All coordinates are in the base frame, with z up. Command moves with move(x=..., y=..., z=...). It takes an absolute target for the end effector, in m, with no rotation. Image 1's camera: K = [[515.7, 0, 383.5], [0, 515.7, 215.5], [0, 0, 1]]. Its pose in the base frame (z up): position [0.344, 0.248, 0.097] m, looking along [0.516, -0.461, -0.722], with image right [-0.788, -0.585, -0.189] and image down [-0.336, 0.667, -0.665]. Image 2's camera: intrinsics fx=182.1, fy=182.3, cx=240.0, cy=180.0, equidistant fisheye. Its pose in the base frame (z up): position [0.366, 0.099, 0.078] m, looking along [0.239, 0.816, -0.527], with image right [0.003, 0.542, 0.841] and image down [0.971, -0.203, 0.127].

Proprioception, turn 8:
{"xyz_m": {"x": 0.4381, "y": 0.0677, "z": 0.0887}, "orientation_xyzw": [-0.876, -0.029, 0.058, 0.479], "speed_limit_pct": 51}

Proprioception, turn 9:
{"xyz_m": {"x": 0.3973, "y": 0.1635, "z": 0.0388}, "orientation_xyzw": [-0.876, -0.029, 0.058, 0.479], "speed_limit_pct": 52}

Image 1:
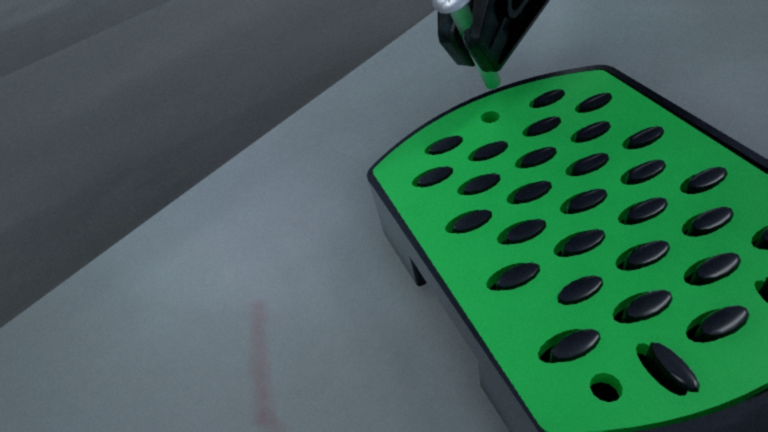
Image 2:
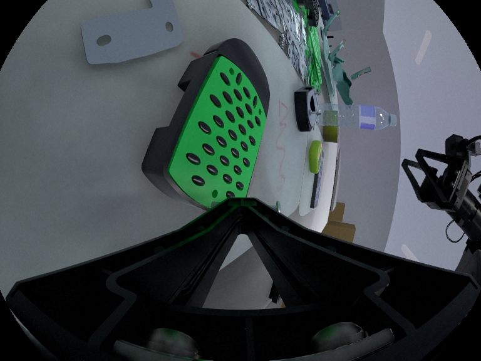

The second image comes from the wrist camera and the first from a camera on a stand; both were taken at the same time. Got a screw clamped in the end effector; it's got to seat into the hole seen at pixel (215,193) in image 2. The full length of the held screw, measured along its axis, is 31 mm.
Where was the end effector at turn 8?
{"x": 0.4381, "y": 0.0677, "z": 0.0887}
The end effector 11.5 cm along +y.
move(x=0.3973, y=0.2785, z=0.0388)
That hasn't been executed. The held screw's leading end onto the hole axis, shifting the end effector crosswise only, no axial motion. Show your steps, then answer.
Now at {"x": 0.3973, "y": 0.1635, "z": 0.0388}
Move by {"x": -0.0029, "y": 0.0071, "z": 0.0000}
x: 0.3973 - 0.0029 = 0.3944
y: 0.1635 + 0.0071 = 0.1706
z: 0.0388 + 0.0000 = 0.0388
=> move(x=0.3944, y=0.1706, z=0.0388)
